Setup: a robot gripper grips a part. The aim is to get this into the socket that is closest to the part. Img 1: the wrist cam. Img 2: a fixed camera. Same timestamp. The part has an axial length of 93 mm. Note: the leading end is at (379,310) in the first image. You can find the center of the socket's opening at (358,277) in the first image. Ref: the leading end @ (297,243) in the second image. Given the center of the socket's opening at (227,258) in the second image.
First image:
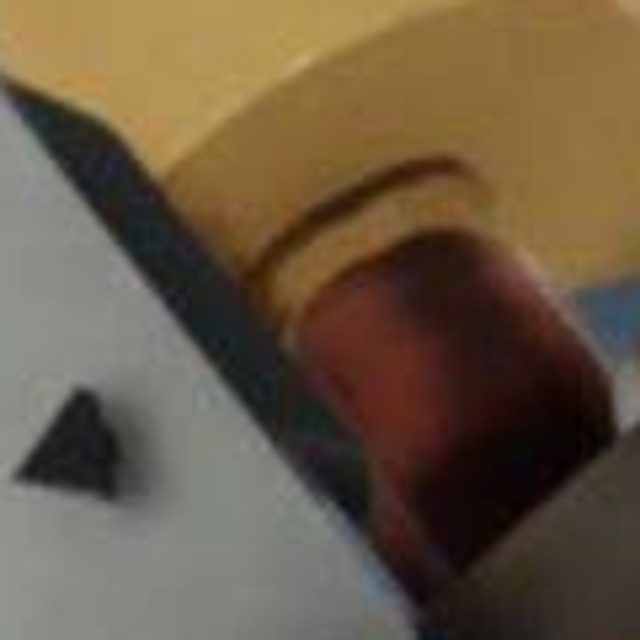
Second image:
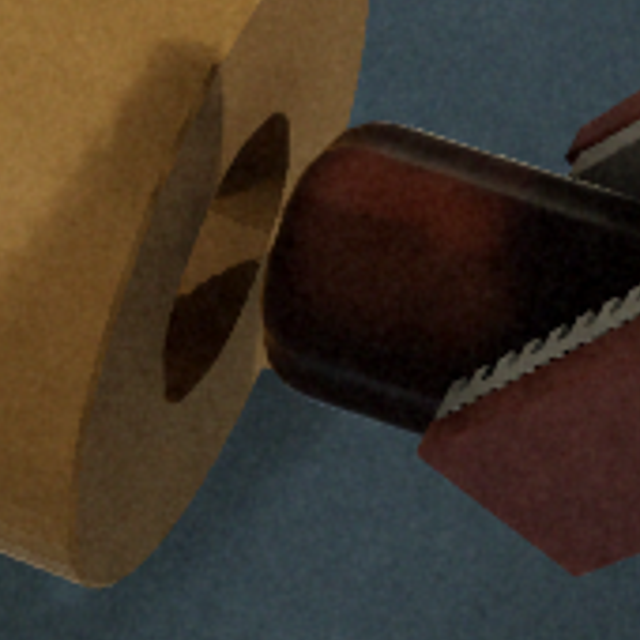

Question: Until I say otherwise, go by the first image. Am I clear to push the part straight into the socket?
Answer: No. Tilt the part's back end 4° to the far side, pivoting on its leading end. Shift the part 5.4 mm to the far side. Then slide it straight in.
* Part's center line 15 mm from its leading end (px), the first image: (472,440)
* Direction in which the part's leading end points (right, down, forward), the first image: [-0.53, -0.71, 0.46]
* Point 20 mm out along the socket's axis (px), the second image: (426,334)
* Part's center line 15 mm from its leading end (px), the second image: (449,293)
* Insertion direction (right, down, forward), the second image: [-0.90, -0.36, 0.23]
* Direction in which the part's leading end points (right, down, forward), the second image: [-0.90, -0.31, 0.30]
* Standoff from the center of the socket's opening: 6.6 mm
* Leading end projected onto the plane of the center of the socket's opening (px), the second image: (231,218)
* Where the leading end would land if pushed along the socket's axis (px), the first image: (337,254)
